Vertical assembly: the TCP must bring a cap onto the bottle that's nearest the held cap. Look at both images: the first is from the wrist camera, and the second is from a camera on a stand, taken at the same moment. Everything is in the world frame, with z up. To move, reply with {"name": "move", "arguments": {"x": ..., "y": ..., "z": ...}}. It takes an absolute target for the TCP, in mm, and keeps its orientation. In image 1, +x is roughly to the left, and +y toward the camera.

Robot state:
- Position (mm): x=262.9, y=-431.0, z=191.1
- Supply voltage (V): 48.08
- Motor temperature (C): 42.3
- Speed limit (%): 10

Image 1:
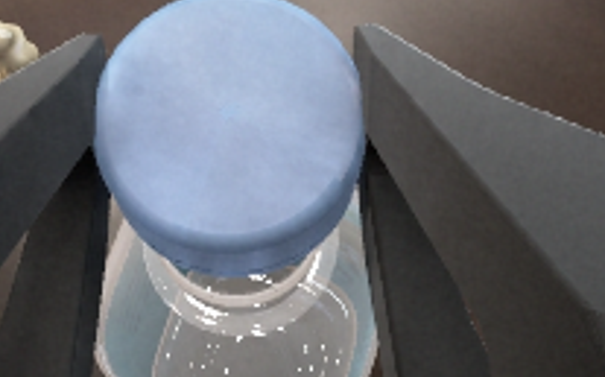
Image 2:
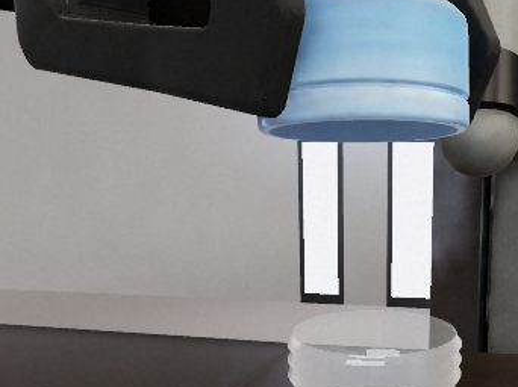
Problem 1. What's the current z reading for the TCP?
191.1
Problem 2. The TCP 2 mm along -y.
{"name": "move", "arguments": {"x": 262.9, "y": -433.0, "z": 191.1}}
